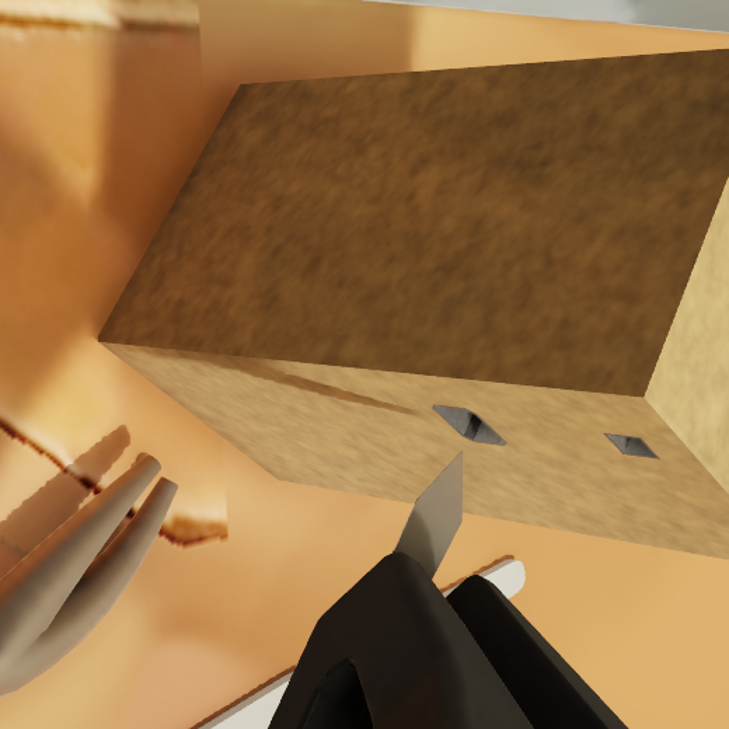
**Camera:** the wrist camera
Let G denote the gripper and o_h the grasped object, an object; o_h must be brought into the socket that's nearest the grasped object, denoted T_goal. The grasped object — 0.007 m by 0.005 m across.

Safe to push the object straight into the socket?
Not yet. Twist the object 38° clockwise, as seen from its rear end. Then guide it straight in.

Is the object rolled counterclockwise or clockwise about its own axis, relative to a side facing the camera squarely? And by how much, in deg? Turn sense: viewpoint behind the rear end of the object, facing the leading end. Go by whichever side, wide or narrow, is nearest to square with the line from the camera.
Clockwise, 10°

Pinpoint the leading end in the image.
[462, 450]

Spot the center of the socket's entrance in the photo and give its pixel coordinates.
[469, 425]

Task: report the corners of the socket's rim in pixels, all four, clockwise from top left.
[432, 406], [471, 411], [505, 444], [467, 438]

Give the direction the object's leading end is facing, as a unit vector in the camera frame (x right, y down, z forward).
[0.38, -0.83, 0.41]

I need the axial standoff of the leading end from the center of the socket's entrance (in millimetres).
3.2 mm

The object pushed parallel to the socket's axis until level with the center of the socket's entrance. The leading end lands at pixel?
[472, 427]

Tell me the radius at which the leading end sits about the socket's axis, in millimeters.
0.6 mm
